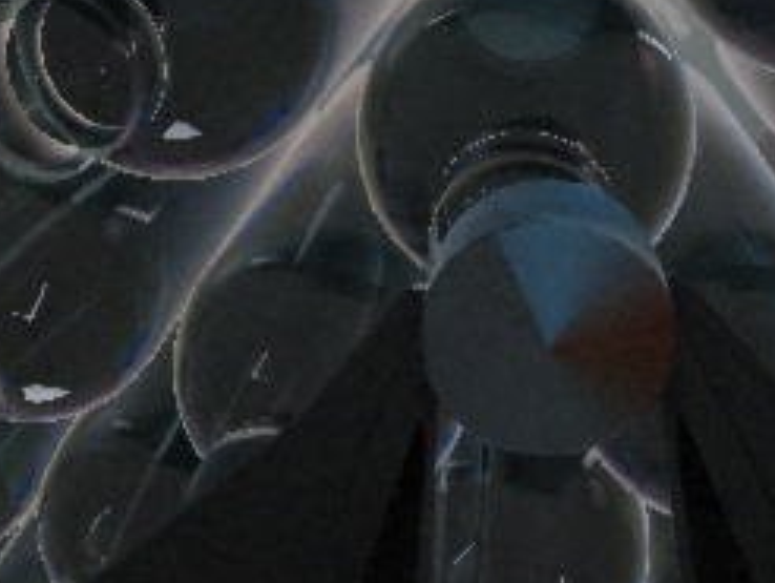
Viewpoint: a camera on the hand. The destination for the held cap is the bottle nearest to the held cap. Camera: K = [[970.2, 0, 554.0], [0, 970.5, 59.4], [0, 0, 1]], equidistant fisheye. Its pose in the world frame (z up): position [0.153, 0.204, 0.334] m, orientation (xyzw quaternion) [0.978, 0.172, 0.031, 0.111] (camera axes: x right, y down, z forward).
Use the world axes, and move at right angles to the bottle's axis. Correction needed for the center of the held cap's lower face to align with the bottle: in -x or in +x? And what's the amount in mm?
2.9 mm -x
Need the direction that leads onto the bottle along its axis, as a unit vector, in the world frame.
[0.00, 0.00, -1.00]
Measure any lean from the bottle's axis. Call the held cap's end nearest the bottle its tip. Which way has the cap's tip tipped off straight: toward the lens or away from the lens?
Away from the lens, by 5.3°.
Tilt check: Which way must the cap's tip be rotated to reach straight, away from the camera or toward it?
The tip must be rotated 5.3° toward the camera.
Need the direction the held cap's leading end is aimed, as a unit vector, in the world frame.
[0.04, -0.08, -1.00]
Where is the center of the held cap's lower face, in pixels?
(546,288)
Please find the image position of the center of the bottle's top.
(523,271)
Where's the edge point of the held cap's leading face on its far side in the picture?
(547,389)
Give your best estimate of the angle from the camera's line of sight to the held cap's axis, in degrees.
21.4
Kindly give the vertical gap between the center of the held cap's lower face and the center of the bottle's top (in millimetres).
4.0
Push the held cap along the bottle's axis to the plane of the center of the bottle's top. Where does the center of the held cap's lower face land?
(546,274)
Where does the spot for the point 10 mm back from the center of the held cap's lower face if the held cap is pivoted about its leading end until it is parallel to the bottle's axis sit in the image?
(548,328)
